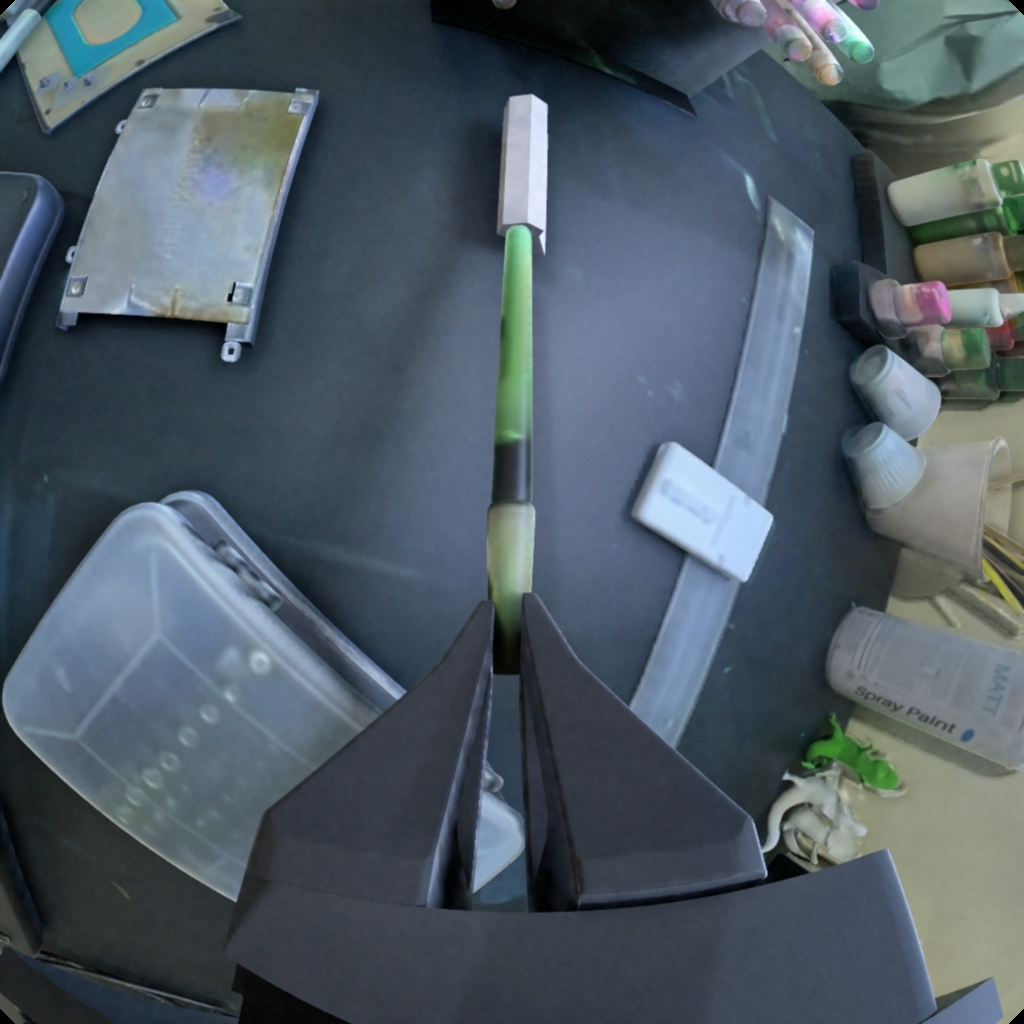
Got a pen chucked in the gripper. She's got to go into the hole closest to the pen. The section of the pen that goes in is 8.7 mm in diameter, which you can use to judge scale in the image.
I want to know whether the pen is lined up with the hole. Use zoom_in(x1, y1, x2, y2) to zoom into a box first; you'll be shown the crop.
zoom_in(460, 180, 590, 310)
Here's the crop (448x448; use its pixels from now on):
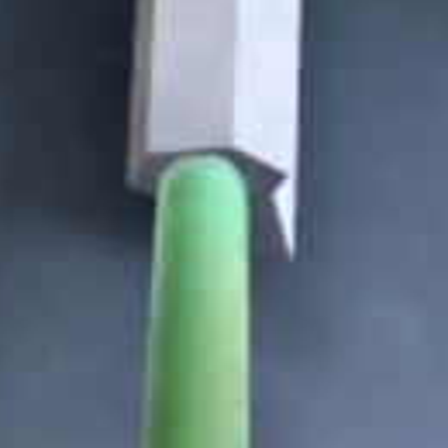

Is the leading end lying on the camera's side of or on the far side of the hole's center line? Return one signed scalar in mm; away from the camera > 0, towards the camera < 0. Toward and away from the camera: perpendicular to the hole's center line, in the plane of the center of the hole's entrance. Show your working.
Leading end at (202, 175), hole at (208, 180)
Gap along the axis ≈ 3.5 mm
Pushed straight in, it lands at (204, 143)
Its miss has a component of 36.9 px towards the camera
Scale that way ≈ 4.44 px/mm
Offset = 36.9 / 4.44 = 8.3 mm
Answer: -8.3

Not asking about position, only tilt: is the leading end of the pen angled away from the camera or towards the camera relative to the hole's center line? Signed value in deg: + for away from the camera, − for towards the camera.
20

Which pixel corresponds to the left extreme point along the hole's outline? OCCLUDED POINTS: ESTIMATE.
(160, 178)

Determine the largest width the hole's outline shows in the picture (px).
95 px

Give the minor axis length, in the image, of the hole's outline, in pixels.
39 px

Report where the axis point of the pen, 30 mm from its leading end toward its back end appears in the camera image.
(196, 417)

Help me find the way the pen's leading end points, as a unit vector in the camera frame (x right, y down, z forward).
[0.03, -0.97, 0.23]

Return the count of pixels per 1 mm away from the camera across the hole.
4.3

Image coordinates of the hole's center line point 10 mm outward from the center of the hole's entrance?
(205, 269)

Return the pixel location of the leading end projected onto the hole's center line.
(207, 211)

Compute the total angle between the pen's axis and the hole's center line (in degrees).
20°
